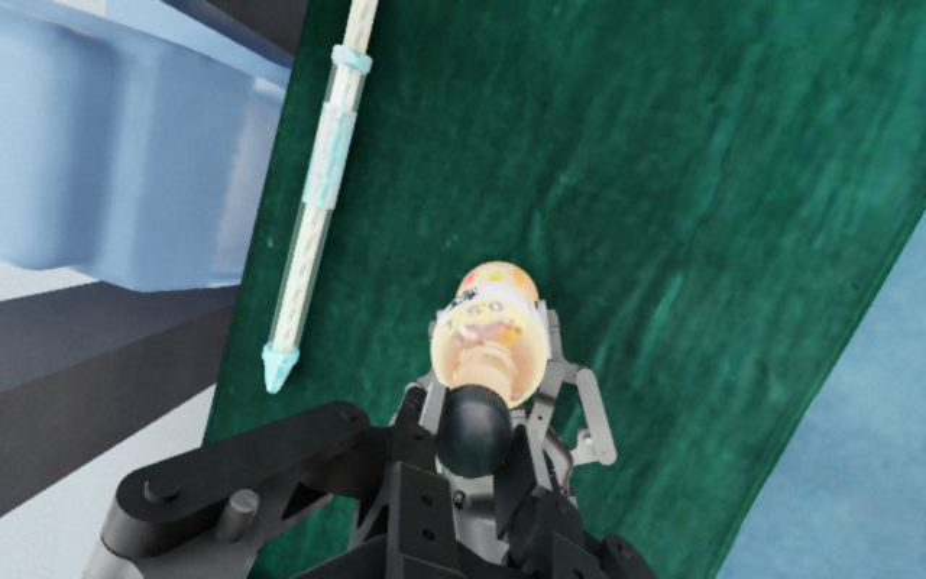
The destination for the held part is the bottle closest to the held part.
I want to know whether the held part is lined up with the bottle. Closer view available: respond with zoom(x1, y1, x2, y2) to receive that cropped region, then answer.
zoom(380, 340, 530, 490)
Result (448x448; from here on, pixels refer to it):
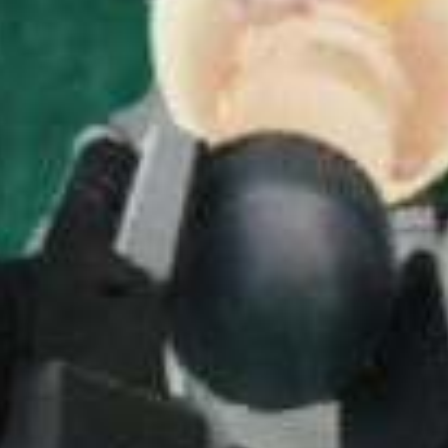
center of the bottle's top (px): (307, 155)
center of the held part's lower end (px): (273, 243)
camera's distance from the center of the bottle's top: 20.7 cm
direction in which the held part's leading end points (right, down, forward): [-0.01, -0.12, 0.99]
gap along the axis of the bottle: 27 mm
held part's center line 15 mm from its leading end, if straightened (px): (261, 304)
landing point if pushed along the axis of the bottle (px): (291, 154)

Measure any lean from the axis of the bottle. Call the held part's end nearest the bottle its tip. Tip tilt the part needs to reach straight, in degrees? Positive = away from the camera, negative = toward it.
-6°

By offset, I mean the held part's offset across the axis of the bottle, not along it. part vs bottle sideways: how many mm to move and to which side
2 mm, right

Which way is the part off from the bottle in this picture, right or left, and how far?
Left, 2 mm

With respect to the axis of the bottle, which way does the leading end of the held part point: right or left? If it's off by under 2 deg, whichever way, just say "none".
left
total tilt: 8 deg
